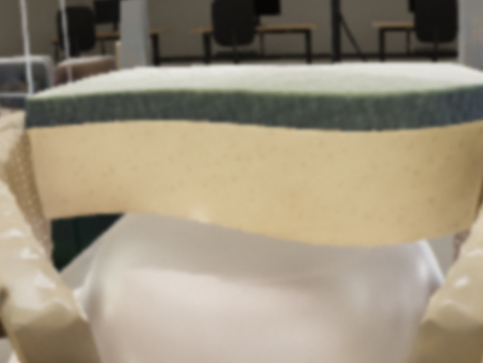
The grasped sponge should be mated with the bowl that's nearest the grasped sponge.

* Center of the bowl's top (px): [262, 220]
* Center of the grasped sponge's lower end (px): [259, 188]
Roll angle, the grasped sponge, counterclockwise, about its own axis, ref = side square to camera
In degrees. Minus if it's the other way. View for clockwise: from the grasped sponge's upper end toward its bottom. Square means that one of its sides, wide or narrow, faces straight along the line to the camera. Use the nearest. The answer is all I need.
-15
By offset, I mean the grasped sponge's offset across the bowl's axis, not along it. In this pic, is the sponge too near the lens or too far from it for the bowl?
Too far
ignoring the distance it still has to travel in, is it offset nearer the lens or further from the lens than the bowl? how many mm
further from the lens, 9 mm
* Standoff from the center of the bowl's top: 6 mm
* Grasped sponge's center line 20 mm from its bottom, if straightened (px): [257, 115]
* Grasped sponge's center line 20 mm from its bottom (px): [257, 114]
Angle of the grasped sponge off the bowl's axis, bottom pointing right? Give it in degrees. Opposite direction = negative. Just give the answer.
0
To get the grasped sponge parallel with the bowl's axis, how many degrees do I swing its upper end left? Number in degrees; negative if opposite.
0
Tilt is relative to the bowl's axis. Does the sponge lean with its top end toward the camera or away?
away
